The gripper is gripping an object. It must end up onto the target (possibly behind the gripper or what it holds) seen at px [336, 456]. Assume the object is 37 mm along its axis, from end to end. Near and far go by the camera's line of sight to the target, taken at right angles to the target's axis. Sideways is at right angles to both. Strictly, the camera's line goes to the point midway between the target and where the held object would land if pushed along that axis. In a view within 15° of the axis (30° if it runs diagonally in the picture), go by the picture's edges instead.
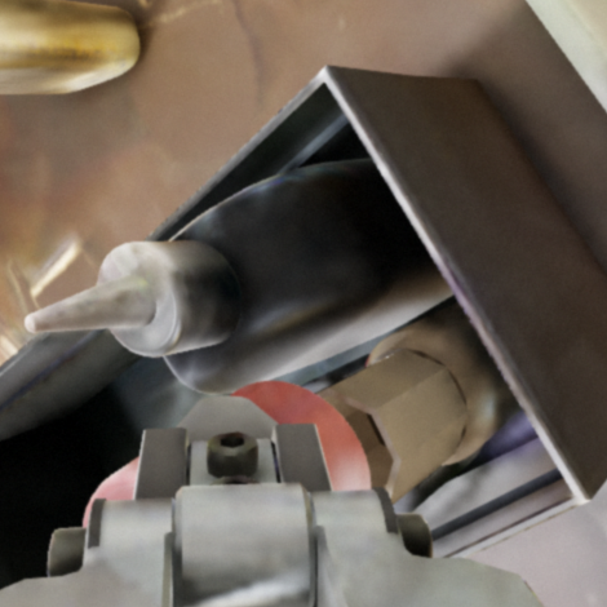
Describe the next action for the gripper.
Swing the object's rear end 5° up in the image, pivoting on its leading end. Move the object 3.2 mm down in the image and 2.3 mm away from the camera. Then slide it straight on.
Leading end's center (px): (289, 465)
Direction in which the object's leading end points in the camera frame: [0.50, -0.23, 0.84]
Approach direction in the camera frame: [0.54, -0.16, 0.82]
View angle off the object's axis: 39°
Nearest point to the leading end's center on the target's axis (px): (289, 486)
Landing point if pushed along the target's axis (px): (335, 436)
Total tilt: 5°
